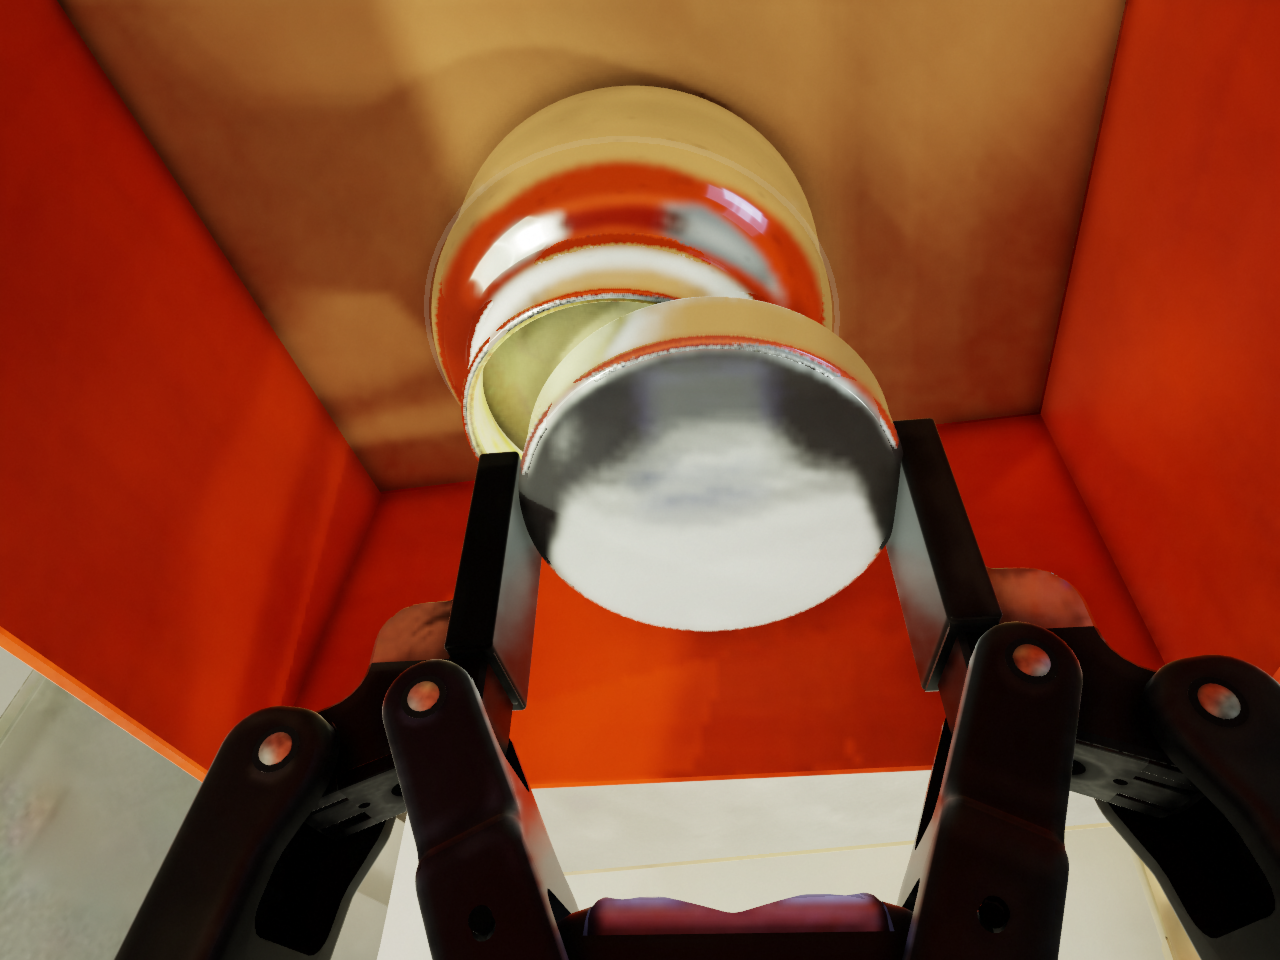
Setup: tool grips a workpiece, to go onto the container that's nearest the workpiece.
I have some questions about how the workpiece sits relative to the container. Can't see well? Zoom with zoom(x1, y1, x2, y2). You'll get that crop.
zoom(290, 50, 1070, 830)
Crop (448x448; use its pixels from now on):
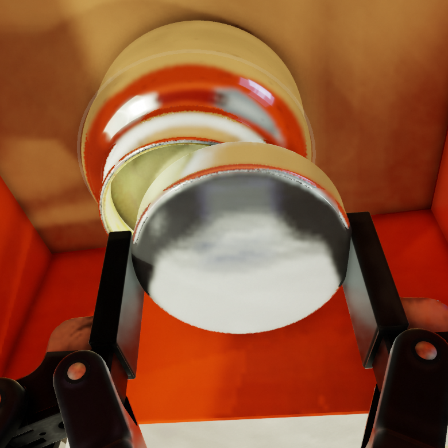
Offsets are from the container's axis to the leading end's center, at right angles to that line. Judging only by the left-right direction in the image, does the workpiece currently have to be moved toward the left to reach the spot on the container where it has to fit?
Yes
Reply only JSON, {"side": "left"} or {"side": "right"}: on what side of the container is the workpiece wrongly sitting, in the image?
{"side": "right"}
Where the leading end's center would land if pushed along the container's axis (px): (239, 226)
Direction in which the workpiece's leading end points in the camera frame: [0.04, -0.63, 0.78]
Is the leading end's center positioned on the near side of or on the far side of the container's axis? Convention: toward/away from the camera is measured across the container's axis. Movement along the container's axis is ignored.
Far side
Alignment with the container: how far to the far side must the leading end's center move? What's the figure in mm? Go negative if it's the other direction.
-2
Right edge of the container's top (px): (285, 222)
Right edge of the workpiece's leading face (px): (342, 238)
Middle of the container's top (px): (191, 220)
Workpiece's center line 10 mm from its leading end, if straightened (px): (239, 259)
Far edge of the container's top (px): (192, 281)
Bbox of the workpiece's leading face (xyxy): [137, 140, 344, 306]
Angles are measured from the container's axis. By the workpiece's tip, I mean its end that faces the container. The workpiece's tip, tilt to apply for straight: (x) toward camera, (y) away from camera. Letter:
x
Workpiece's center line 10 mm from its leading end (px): (240, 256)
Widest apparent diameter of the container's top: 188 px
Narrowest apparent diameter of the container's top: 141 px
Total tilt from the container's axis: 6°
